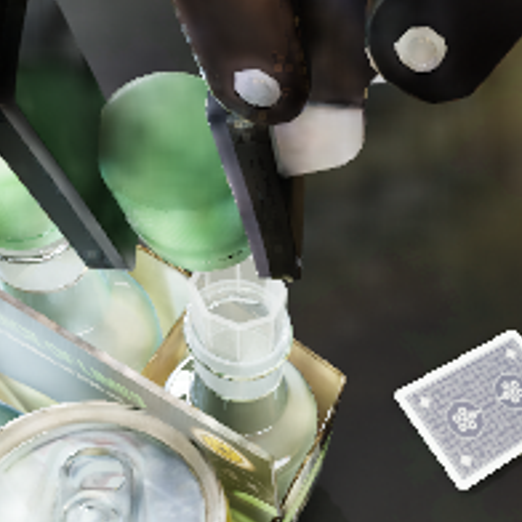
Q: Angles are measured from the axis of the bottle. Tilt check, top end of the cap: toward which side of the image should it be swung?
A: Right
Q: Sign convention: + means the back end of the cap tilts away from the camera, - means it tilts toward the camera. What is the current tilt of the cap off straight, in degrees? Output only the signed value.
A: -8
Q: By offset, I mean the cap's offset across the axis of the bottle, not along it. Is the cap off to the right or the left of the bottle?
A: It's off to the left.
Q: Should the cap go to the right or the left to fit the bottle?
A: It should go to the right.
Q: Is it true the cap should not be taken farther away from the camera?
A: Yes
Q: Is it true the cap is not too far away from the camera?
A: No
